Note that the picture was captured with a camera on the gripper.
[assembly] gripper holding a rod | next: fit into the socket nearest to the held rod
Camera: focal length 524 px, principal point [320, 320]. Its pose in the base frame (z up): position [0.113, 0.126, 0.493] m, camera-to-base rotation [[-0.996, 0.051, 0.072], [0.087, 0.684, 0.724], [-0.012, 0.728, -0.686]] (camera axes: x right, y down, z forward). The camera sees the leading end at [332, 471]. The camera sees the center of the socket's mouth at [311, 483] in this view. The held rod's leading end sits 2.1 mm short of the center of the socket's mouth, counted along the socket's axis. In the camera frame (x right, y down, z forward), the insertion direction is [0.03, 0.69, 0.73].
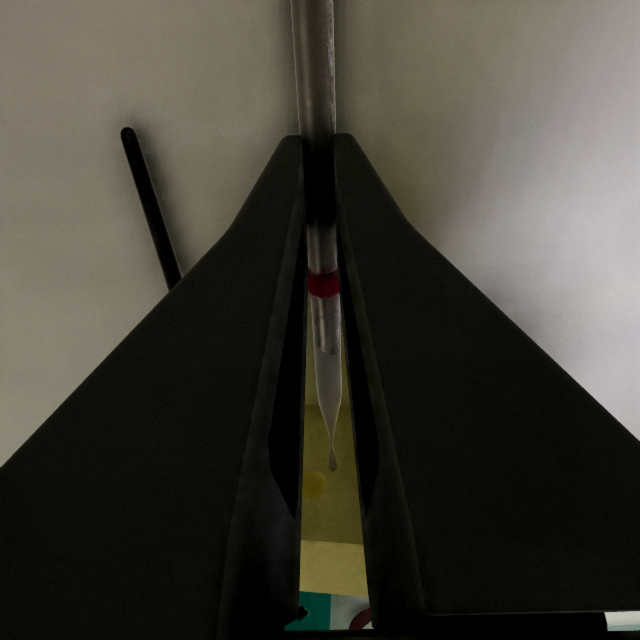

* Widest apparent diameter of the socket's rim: 31 px
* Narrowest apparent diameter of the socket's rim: 29 px
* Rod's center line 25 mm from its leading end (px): [330, 416]
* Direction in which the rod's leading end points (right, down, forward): [0.04, 0.77, 0.64]
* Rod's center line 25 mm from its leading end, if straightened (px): [331, 426]
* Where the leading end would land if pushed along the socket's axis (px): [333, 474]

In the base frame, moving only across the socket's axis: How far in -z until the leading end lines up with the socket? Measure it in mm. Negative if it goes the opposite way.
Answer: -3

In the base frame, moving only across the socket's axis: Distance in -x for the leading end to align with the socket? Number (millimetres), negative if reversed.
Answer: -6

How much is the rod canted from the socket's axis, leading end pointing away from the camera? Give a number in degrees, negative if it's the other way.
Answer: -7

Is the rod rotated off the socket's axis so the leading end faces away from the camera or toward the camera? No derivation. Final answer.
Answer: Toward

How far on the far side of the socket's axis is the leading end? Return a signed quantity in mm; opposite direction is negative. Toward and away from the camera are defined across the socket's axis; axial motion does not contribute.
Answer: +3

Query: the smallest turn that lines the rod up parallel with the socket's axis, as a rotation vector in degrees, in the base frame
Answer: [-7, 0, -1]

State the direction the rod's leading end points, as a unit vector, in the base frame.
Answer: [0.04, 0.99, 0.12]

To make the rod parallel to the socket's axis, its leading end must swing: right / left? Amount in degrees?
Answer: 0°

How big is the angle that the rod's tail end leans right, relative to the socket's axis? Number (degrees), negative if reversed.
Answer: 0
